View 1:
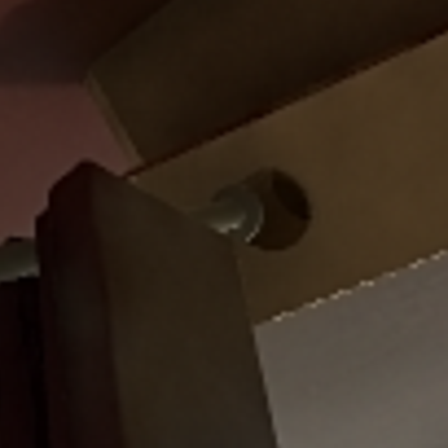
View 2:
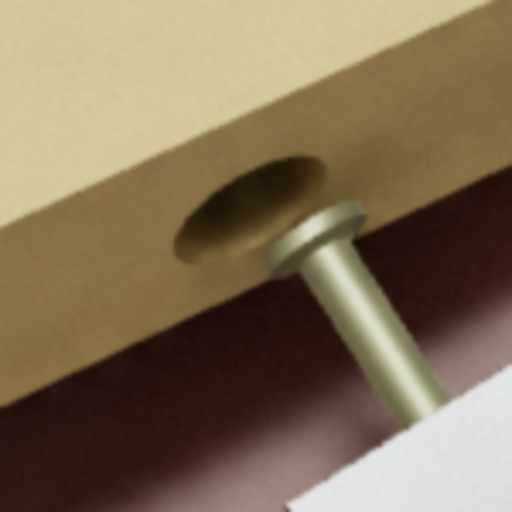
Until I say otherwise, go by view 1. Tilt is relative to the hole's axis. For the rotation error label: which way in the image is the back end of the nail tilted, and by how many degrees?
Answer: Left, 8°
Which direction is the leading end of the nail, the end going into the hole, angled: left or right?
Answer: right
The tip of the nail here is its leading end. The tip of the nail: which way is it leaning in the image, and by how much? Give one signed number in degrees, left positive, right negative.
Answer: -8°
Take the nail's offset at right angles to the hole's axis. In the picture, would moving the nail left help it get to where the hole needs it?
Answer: No
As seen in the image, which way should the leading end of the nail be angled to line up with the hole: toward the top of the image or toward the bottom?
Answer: top
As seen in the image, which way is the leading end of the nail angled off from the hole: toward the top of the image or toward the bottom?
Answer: bottom
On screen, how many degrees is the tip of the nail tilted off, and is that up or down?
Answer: 7°, down
